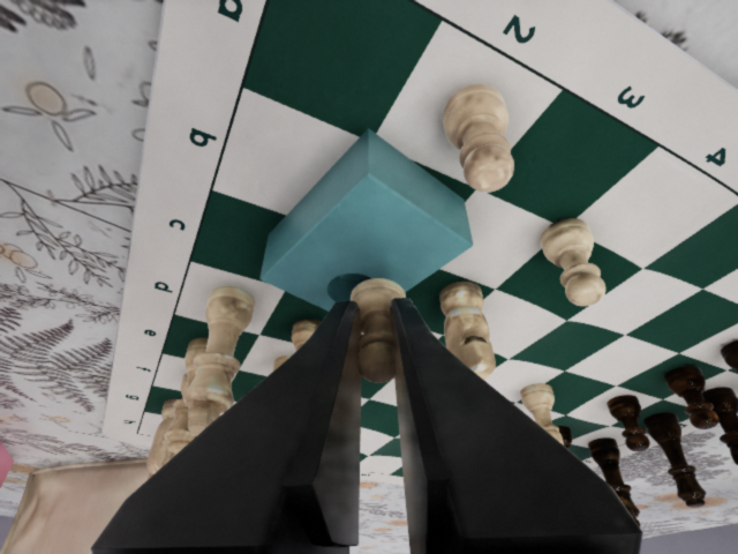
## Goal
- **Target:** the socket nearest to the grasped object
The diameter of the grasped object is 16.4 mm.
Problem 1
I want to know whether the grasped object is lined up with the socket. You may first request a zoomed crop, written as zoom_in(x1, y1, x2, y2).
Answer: zoom_in(270, 170, 530, 430)
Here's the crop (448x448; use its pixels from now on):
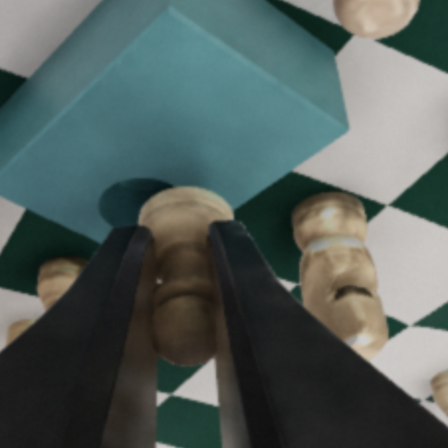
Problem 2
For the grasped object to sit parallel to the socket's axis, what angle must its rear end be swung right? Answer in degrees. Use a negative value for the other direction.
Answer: 1
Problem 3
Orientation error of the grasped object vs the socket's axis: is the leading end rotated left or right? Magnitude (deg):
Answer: 1° right
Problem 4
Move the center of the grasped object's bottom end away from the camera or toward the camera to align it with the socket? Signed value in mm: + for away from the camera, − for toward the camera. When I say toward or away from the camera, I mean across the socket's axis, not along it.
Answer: 9.8
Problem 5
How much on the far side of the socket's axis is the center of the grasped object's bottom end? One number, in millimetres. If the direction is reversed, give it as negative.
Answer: -9.8
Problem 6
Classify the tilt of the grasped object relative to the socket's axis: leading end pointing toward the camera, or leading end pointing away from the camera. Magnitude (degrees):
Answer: 9° away
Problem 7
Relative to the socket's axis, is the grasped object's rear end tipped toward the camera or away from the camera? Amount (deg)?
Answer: 9° toward
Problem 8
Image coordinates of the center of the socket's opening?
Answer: [143, 207]
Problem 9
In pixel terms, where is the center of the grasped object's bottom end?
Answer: [186, 221]
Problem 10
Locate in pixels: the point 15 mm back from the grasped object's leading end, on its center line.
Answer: [187, 287]
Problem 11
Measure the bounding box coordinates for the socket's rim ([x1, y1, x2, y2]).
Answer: [98, 178, 188, 234]
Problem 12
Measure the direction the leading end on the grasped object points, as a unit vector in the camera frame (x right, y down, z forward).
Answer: [0.01, -0.66, 0.75]
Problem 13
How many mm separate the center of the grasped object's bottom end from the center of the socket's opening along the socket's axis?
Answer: 10.6 mm
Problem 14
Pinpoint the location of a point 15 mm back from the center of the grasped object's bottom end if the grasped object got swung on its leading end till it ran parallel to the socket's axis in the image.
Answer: [187, 295]
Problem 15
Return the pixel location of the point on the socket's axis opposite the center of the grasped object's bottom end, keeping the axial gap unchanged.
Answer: [142, 253]
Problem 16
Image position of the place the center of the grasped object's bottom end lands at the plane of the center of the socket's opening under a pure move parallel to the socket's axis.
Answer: [185, 174]
